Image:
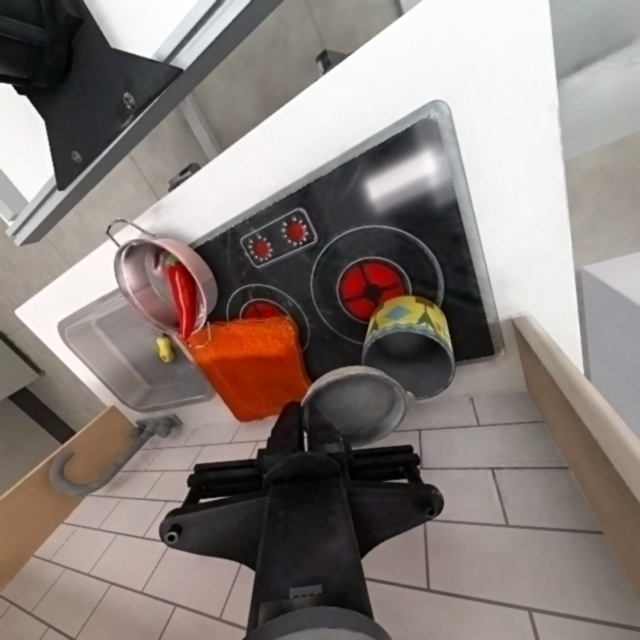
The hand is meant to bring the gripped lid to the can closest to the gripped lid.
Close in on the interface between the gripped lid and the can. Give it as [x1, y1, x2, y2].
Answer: [200, 230, 530, 560]
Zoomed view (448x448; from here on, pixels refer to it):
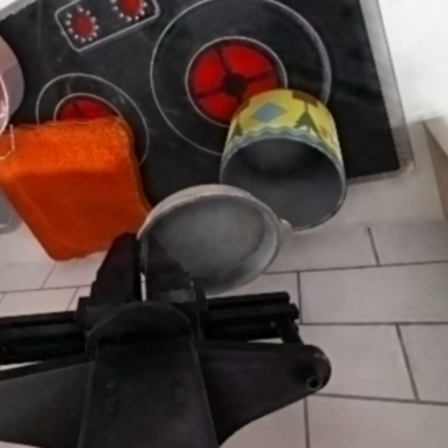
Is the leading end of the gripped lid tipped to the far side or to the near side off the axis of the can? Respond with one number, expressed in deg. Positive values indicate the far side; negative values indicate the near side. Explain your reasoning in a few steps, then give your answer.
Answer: Leading end at [205, 233]
10 mm back along its center line: [209, 250]
If it were straight, that would be at [200, 250]
The difference has a component of 0.1 px to the near side
At about 1.55 px/mm, that's 0.1 / 1.55 = 0.1 mm
Its back end leans asin(0.1 / 10) = 1° that way, so its leading end points to the far side
=> 1
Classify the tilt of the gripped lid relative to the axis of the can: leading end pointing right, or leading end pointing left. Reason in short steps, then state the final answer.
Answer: Leading end at [205, 233]
10 mm back along its center line: [209, 250]
If it were straight, that would be at [200, 250]
The difference has a component of 8.2 px right
At about 2.33 px/mm, that's 8.2 / 2.33 = 3.5 mm
Its back end leans asin(3.5 / 10) = 20° that way, so its leading end points left
=> left
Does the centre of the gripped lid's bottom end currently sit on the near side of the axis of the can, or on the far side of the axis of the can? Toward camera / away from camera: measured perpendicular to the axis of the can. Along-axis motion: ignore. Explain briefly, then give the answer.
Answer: Leading end at [205, 233], can at [279, 186]
Gap along the axis ≈ 37.4 mm
Pushed straight in, it lands at [217, 181]
Its miss has a component of 5.1 px to the far side
Scale that way ≈ 1.47 px/mm
Offset = 5.1 / 1.47 = 3.5 mm
=> far side
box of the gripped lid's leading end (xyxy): [141, 184, 267, 274]
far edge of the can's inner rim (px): [271, 227]
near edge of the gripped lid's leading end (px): [208, 184]
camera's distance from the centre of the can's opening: 20.1 cm
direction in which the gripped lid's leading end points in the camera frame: [-0.08, -0.51, 0.86]
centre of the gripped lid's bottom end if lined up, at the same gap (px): [277, 242]
